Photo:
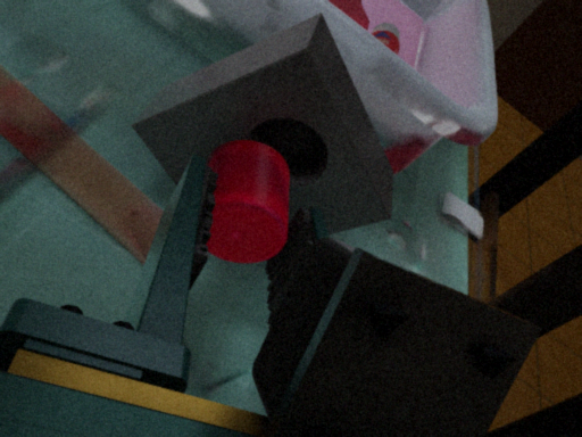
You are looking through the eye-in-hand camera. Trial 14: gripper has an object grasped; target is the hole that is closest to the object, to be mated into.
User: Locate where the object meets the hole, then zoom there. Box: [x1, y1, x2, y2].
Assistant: [160, 20, 420, 280]
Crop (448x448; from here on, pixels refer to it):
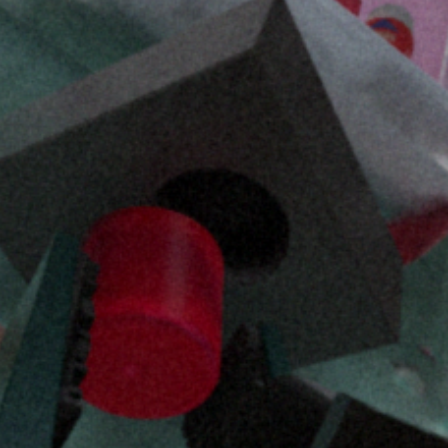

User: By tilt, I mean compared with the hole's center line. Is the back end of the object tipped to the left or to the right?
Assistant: right

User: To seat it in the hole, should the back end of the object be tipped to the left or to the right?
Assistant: left

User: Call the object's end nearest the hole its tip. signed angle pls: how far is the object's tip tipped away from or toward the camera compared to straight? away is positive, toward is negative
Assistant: -3°

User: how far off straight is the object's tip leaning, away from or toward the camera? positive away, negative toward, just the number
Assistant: -3°

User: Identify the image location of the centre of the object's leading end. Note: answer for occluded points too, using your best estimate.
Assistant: (151, 262)

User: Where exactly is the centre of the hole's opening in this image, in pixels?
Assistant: (217, 231)

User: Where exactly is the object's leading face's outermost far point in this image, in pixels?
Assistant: (133, 310)

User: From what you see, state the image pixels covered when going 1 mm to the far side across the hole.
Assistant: 3.9

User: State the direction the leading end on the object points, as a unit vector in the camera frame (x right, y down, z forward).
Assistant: [0.05, -0.73, 0.68]

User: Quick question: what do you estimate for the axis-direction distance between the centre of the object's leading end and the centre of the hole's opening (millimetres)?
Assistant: 15.7 mm

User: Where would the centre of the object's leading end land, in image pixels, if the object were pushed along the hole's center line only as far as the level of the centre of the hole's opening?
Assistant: (169, 219)
